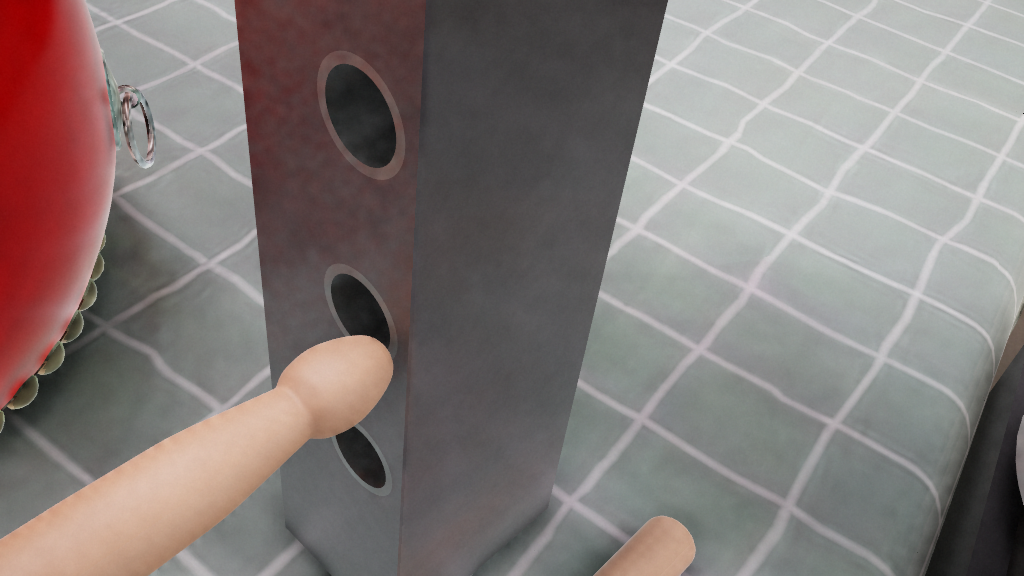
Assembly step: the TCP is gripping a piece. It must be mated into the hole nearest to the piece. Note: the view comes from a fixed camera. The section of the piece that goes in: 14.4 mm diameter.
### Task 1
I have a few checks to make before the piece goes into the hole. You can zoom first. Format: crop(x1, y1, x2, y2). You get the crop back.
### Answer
crop(70, 110, 480, 520)
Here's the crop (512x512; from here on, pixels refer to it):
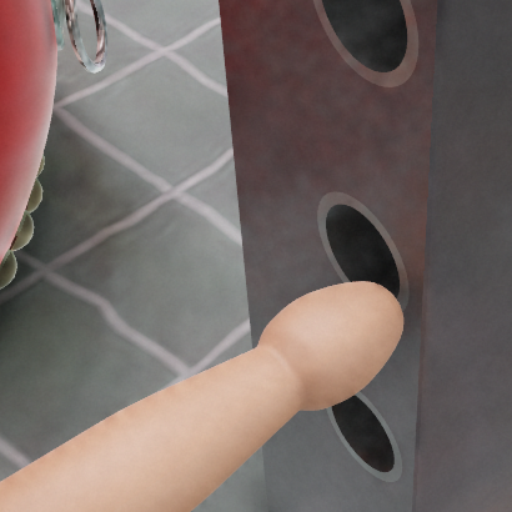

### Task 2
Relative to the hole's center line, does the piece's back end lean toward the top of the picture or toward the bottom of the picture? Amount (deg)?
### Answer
1° down

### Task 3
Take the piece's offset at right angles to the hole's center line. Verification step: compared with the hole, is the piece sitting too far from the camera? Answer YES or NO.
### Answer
NO

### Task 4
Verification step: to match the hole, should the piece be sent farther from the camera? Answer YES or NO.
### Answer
YES
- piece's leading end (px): [391, 302]
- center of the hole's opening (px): [362, 255]
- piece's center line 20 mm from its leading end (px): [270, 383]
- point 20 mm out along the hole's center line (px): [241, 326]
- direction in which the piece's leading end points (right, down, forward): [0.67, -0.46, 0.58]
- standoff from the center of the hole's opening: 3 mm
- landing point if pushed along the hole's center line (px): [407, 292]
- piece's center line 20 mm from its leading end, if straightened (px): [268, 380]
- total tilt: 1°
